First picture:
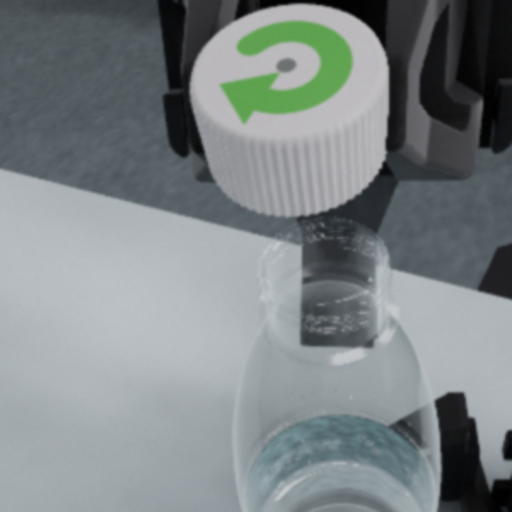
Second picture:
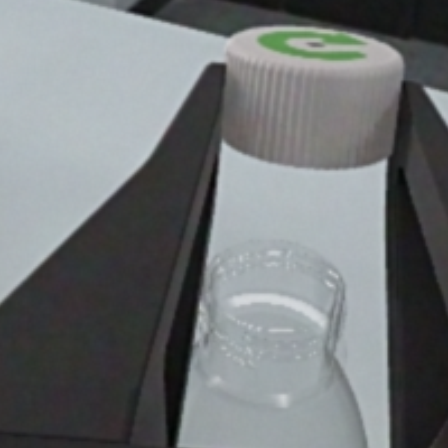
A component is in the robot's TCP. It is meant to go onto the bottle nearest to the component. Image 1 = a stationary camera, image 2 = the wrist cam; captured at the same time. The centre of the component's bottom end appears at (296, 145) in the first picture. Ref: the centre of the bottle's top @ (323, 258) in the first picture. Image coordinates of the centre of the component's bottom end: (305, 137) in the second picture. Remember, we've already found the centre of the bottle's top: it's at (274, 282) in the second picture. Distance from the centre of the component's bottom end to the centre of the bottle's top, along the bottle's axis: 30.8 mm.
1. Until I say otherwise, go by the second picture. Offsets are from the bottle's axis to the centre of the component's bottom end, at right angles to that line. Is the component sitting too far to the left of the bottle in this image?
No
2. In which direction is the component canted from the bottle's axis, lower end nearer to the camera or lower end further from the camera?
Nearer
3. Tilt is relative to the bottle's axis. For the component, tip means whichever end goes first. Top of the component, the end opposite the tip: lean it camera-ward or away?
Camera-ward
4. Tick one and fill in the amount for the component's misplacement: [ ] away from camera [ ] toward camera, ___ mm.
Away from camera, 4 mm
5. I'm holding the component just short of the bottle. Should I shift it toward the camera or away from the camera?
I should shift it toward the camera.
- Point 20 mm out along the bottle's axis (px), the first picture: (318, 180)
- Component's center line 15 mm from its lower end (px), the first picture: (287, 76)
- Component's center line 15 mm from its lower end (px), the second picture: (314, 55)
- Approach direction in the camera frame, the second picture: [-0.09, 0.86, 0.51]
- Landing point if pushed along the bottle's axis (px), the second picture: (289, 269)
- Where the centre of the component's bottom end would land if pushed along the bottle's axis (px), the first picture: (308, 272)
